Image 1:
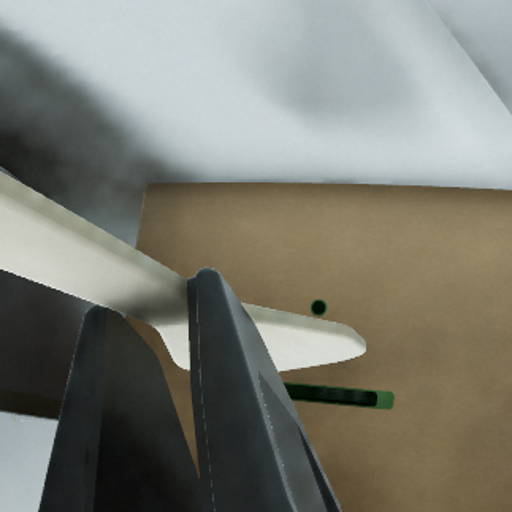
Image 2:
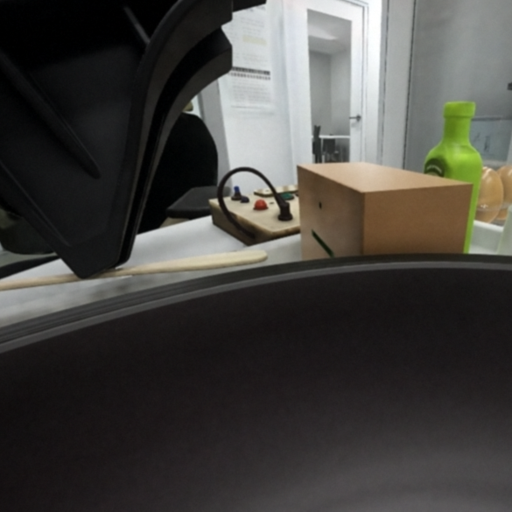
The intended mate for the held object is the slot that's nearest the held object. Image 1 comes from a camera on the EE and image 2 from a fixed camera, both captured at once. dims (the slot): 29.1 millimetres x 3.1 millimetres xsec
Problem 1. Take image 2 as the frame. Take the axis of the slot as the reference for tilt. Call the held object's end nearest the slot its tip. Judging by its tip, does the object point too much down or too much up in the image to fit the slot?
down
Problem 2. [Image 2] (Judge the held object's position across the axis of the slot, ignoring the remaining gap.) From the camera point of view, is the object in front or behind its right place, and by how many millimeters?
Behind, 4.0 mm
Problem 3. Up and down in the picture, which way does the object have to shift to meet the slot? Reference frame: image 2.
Up
